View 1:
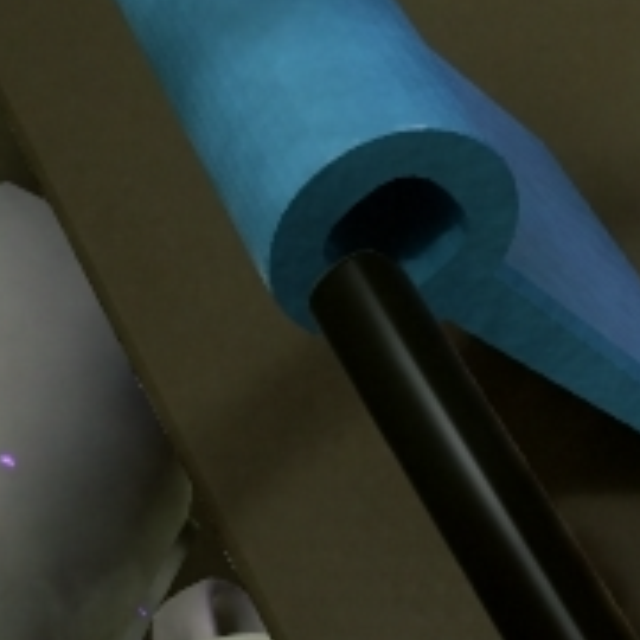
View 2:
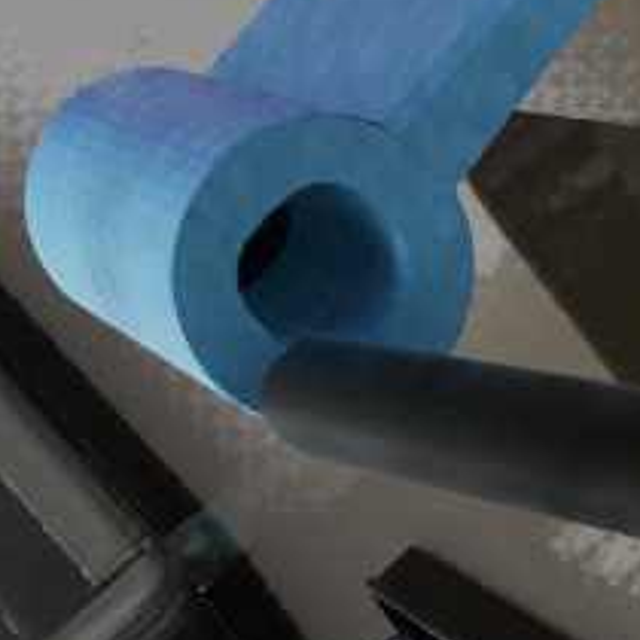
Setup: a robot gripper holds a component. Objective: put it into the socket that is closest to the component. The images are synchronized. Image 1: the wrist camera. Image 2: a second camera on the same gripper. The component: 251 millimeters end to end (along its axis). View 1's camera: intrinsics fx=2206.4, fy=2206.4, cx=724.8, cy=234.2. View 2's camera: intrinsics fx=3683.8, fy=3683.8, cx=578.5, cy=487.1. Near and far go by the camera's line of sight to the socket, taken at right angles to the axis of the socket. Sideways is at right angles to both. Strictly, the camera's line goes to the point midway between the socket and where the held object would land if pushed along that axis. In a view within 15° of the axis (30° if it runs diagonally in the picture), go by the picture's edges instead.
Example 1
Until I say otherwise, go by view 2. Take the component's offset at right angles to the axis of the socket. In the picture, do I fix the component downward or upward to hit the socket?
Fix it upward in the picture.

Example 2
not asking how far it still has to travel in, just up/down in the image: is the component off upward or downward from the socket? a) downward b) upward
a

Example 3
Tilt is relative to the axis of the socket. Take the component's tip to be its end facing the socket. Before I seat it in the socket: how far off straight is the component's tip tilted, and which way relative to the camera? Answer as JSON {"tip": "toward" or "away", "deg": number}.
{"tip": "toward", "deg": 2}

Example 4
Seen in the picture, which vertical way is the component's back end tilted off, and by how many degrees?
Up, 6°

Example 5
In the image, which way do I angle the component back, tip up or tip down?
Tip up
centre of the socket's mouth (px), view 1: (396, 239)
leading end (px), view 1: (351, 281)
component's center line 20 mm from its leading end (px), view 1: (458, 456)
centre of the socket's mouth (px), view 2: (324, 272)
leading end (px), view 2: (310, 394)
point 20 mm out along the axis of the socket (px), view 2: (398, 304)
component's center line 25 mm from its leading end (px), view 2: (435, 420)
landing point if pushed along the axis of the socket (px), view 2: (281, 377)
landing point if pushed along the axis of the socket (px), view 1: (315, 218)

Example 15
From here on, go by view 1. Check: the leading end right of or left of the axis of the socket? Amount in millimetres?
left, 4.9 mm

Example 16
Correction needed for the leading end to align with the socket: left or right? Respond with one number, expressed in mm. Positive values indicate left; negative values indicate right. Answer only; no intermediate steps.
-4.9

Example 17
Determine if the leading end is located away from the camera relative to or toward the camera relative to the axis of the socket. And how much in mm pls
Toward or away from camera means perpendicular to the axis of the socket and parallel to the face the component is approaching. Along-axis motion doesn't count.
toward, 6.6 mm

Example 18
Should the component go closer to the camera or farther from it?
Farther
